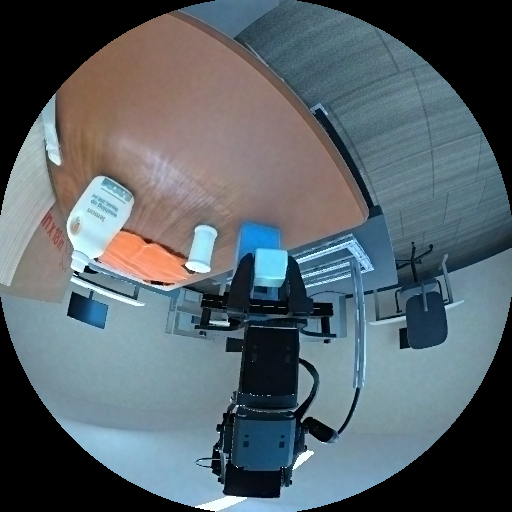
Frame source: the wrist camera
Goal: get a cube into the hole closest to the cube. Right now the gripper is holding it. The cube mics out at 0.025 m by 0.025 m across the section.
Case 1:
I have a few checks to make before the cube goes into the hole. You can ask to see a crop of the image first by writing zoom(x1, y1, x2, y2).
zoom(200, 230, 300, 330)
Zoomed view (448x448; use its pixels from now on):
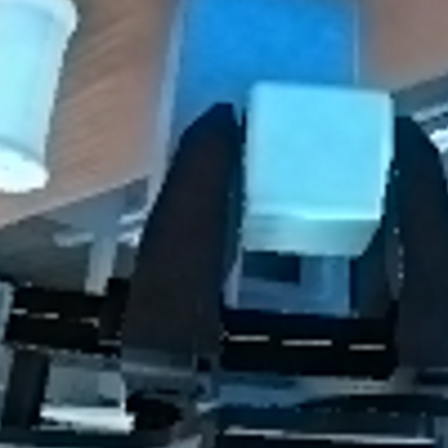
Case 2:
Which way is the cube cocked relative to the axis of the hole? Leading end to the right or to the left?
right
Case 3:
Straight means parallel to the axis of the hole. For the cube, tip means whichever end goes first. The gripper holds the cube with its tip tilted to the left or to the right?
The tip is tilted to the right.
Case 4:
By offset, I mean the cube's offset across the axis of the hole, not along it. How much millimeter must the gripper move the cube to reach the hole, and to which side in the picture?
4.8 mm to the left
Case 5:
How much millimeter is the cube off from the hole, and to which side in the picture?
4.8 mm to the right
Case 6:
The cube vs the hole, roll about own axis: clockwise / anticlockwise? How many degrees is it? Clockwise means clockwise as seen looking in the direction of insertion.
1 degree anticlockwise
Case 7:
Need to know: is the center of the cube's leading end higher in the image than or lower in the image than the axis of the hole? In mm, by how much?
0.6 mm lower
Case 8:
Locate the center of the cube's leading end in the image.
[307, 194]
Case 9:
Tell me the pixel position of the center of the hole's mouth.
[261, 214]
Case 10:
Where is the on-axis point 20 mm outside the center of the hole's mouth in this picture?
[289, 183]
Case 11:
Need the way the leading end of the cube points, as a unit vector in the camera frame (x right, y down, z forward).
[-0.02, 0.41, 0.91]
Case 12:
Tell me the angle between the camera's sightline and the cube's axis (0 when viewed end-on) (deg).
19
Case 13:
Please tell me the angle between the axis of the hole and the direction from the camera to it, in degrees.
23
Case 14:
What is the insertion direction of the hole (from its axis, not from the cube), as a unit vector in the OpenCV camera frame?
[-0.26, 0.40, 0.88]
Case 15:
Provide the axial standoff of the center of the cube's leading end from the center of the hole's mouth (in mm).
16.5
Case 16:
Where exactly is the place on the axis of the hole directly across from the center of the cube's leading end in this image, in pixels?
[283, 189]
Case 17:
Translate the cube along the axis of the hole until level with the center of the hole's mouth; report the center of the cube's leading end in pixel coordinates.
[282, 218]
